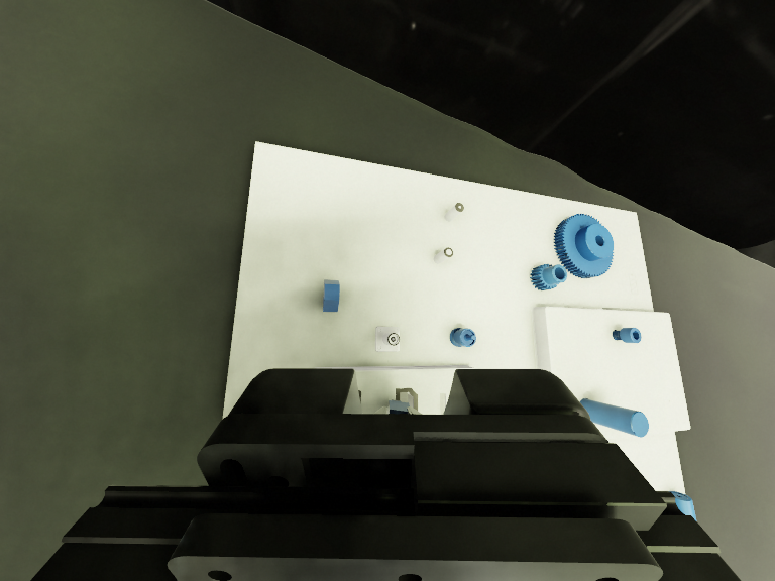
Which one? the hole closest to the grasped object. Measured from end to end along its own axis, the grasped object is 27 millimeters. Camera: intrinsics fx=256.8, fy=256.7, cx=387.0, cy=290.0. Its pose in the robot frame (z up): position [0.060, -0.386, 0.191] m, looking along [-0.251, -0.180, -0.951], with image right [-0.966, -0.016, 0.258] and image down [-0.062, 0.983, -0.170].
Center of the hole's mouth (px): (406, 406)
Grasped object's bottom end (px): (396, 413)
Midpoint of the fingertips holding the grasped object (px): (395, 412)
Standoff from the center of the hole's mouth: 4 mm
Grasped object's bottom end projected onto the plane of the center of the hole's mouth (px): (394, 411)
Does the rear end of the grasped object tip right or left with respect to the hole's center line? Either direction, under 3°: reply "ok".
Left
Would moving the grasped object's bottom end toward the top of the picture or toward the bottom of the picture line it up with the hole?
Up
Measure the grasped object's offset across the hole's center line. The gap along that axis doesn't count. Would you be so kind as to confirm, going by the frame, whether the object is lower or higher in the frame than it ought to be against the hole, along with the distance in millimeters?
Lower, 3 mm
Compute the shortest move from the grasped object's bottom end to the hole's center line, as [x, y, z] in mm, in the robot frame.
[-8.8, -2.7, 0.0]
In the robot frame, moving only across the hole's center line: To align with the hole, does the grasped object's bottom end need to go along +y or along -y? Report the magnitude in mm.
3 mm -y
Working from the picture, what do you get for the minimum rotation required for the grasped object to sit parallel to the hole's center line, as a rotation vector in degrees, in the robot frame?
[3, -15, 0]
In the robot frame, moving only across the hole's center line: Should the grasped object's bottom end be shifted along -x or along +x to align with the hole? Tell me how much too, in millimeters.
9 mm -x
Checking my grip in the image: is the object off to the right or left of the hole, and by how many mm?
Left, 9 mm
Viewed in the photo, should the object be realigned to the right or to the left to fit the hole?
Right
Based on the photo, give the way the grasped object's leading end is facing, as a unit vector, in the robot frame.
[-0.26, -0.05, -0.96]
